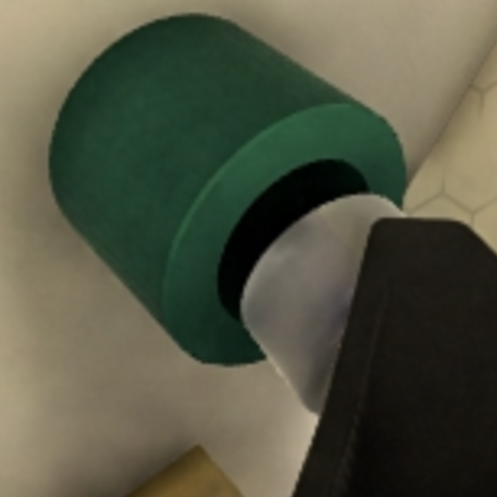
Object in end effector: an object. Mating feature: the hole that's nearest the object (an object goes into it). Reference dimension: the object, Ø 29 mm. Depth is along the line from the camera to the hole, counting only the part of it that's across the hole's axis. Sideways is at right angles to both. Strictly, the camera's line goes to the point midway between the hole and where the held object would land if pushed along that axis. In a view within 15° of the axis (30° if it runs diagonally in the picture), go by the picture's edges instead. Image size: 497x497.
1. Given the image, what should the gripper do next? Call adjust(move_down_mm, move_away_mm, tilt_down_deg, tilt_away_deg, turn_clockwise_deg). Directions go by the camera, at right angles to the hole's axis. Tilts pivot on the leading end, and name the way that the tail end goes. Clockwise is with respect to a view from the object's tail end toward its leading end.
adjust(-0.3, -2.0, -8, -1, 0)
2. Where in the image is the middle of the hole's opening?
(298, 245)
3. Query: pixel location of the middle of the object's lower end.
(322, 268)
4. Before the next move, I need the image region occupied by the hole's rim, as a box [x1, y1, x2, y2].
[216, 159, 369, 325]
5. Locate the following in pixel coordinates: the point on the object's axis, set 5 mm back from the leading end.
(341, 290)
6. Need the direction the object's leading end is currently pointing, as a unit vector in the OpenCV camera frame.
[-0.56, -0.63, 0.54]
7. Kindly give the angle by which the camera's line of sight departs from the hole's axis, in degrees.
54°
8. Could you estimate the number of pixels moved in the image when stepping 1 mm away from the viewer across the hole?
3.8
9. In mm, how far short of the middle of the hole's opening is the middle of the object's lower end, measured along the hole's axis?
4.9 mm
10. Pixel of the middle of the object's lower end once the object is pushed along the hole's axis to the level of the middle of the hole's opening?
(302, 251)
